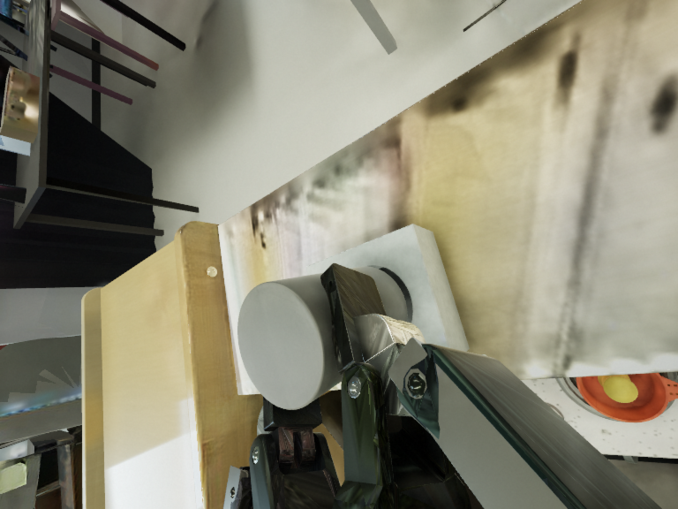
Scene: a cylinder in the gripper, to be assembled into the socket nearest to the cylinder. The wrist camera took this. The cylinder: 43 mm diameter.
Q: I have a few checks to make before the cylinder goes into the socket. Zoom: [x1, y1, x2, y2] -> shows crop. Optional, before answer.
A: [240, 170, 490, 420]
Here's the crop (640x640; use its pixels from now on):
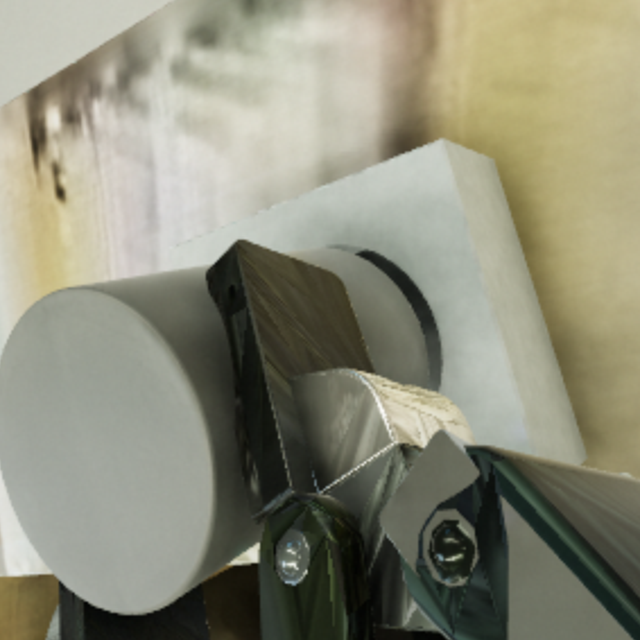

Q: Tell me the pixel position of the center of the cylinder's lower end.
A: x=327, y=354

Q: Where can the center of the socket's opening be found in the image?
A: x=338, y=352

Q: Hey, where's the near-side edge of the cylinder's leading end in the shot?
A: x=425, y=338

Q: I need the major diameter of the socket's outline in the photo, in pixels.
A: 221 px

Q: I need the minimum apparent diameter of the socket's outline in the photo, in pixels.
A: 189 px

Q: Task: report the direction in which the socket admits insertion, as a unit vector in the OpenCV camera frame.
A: [0.58, 0.06, 0.81]

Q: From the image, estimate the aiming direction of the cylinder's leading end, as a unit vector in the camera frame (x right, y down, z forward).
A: [0.59, -0.05, 0.80]

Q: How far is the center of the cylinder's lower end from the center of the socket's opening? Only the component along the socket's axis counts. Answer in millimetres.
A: 3.8 mm

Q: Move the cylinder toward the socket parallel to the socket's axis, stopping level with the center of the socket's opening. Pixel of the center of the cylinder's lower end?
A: x=336, y=353

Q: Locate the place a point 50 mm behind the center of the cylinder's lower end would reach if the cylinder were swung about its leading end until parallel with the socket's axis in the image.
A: x=154, y=385

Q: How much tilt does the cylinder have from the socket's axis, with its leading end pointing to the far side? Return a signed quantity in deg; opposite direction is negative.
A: -3

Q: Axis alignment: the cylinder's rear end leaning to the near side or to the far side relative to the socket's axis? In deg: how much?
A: far side, 3 degrees

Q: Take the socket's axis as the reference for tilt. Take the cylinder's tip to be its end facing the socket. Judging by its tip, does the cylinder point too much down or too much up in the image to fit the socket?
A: up

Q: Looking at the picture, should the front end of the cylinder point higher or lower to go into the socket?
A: lower
